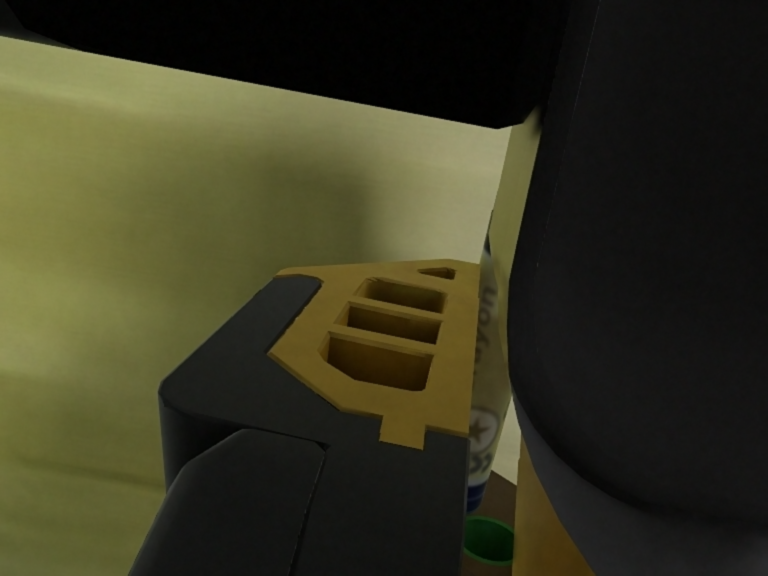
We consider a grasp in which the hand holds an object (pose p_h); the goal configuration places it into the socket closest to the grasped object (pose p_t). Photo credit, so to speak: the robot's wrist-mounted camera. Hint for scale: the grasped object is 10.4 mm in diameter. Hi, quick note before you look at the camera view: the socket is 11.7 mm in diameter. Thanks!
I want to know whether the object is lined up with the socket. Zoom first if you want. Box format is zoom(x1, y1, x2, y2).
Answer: zoom(300, 246, 630, 576)
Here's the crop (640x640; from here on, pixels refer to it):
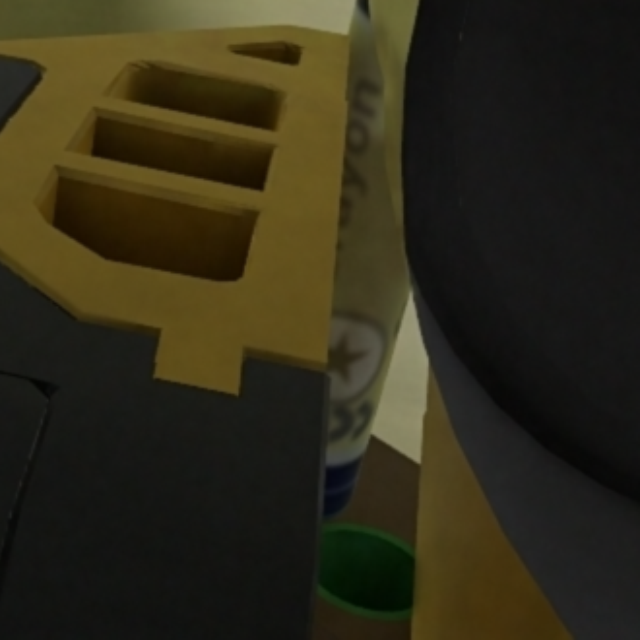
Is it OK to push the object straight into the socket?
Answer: No. Tilt the object's rear end 8° away from the camera, pivoting on its leading end. Shift the object 8 mm right and 3 mm towards the camera. Then slide it straight in.
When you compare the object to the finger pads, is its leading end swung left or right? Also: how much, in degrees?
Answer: 0°
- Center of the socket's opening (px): (366, 569)
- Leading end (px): (296, 490)
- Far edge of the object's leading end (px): (306, 457)
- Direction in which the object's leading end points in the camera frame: [-0.16, 0.88, 0.44]
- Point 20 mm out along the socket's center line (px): (416, 380)
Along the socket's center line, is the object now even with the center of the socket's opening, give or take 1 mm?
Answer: No
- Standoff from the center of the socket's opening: 4 mm
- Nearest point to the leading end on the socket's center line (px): (375, 533)
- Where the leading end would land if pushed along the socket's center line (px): (287, 525)
